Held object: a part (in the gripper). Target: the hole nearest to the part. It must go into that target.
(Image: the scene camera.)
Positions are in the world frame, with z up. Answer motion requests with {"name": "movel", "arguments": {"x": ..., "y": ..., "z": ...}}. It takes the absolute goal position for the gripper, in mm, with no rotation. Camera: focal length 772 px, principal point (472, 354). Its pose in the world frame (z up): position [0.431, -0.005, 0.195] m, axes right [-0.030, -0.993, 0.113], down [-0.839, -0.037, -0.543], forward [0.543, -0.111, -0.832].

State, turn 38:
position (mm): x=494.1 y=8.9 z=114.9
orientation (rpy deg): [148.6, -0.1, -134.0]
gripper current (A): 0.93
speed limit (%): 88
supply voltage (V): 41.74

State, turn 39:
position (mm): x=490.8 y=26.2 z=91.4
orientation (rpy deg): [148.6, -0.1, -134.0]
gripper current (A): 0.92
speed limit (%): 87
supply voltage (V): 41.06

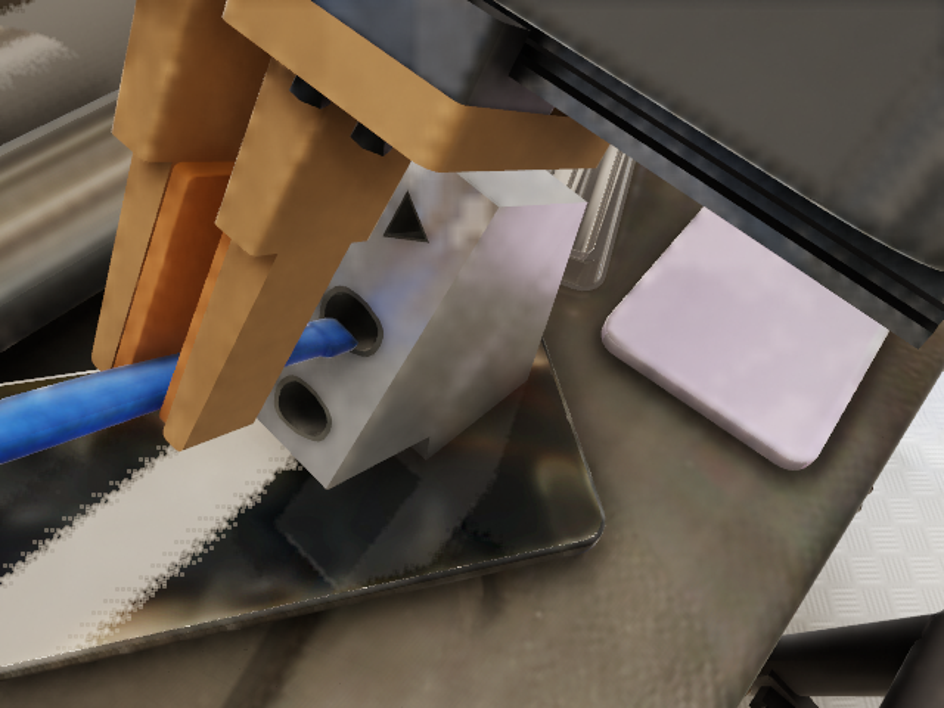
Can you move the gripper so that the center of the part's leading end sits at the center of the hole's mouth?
{"name": "movel", "arguments": {"x": 492.0, "y": 25.5, "z": 92.6}}

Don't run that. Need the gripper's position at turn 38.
x=494.1 y=8.9 z=114.9

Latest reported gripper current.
0.92 A
